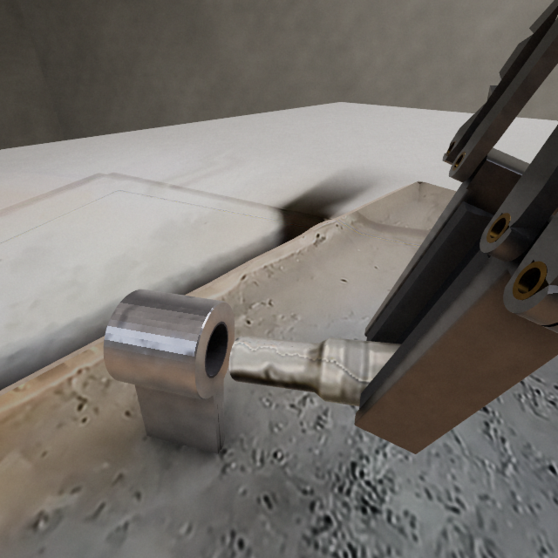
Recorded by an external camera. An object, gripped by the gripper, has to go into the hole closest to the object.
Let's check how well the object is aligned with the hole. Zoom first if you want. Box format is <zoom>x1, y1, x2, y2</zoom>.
<zoom>170, 220, 400, 450</zoom>
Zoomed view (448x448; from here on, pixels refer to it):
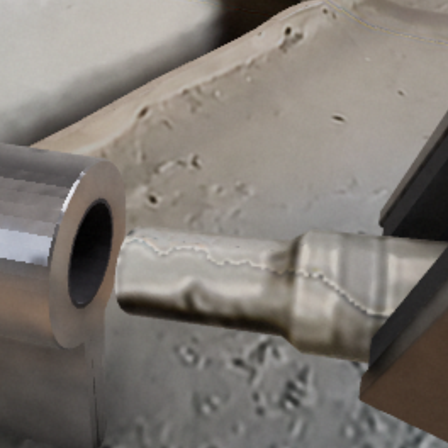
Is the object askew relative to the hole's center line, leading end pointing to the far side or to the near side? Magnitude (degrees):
5° to the far side
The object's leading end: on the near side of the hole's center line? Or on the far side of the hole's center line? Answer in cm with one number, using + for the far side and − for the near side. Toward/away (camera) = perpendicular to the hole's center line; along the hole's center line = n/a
0.15
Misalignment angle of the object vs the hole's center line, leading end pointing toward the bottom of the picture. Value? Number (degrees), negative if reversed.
3
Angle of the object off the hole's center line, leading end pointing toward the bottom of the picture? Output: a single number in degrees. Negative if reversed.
3
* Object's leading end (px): (132, 269)
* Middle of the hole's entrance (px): (92, 252)
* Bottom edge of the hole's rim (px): (81, 304)
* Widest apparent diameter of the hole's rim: 103 px
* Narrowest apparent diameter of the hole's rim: 36 px
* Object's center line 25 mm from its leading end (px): (251, 283)
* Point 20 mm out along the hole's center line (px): (185, 269)
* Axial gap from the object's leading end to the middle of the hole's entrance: 0.87 cm
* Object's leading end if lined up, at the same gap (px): (132, 259)
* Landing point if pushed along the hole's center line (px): (92, 261)
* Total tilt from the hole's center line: 6°
